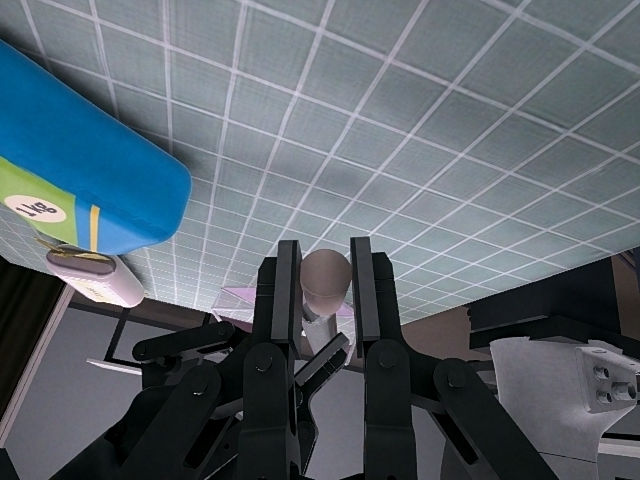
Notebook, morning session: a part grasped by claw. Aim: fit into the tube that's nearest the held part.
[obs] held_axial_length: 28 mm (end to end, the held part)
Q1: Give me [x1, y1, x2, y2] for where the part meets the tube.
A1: [270, 250, 370, 350]
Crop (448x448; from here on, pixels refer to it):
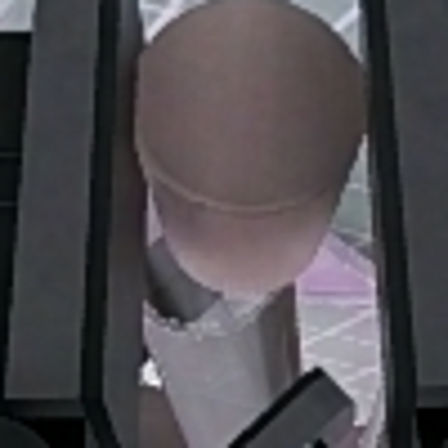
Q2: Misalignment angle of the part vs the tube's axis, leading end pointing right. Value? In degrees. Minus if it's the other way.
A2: -4
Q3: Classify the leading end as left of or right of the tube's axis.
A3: right
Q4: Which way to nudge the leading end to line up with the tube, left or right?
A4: left
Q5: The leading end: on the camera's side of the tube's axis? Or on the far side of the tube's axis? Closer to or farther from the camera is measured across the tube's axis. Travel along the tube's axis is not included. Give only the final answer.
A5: camera's side
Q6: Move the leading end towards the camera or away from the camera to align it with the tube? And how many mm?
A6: away, 4.4 mm
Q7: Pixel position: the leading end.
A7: (244, 218)
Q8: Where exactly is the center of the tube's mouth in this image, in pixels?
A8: (200, 244)
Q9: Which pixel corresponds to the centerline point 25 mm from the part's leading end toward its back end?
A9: (247, 111)
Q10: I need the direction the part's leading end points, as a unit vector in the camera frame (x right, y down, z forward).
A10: [0.00, 0.48, 0.88]
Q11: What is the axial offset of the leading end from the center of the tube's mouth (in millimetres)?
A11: 20.3 mm
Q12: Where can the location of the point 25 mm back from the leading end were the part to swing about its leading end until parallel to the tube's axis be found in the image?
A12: (229, 129)
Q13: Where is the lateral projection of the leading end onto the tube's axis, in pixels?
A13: (185, 185)
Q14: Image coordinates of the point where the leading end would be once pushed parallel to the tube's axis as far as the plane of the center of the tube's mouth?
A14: (253, 274)
